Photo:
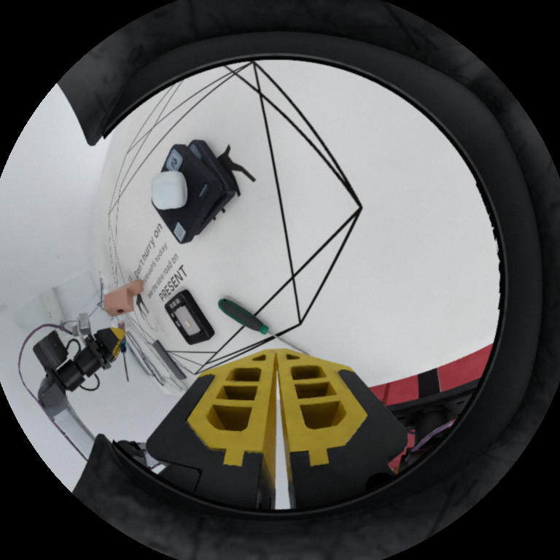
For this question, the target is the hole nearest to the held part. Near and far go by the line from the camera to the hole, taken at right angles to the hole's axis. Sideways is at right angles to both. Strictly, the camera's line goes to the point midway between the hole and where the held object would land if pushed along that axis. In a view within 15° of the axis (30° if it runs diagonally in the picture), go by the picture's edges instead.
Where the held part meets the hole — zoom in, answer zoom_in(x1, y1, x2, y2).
zoom_in(50, 270, 150, 370)
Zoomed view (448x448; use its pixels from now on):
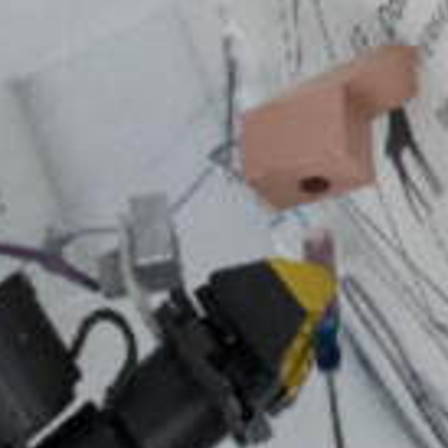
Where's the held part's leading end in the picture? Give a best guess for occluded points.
[317, 230]
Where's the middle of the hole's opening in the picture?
[315, 185]
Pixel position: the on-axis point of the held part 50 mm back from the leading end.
[323, 314]
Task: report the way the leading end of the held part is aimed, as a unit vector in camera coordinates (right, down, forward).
[-0.39, -0.80, 0.46]
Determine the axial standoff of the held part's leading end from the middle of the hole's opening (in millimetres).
30.5 mm
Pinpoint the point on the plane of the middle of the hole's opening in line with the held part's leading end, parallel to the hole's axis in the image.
[314, 181]
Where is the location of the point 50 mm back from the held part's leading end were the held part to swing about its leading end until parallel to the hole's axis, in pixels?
[327, 314]
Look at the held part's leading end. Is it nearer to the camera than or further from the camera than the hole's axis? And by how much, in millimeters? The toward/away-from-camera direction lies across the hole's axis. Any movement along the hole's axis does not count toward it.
Unclear from this view: somewhere between 13.0 mm nearer and 4.0 mm further. A closer look or another angle would help.
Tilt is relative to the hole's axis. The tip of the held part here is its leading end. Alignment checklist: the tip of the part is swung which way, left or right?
right
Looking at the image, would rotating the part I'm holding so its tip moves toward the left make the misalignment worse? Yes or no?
No
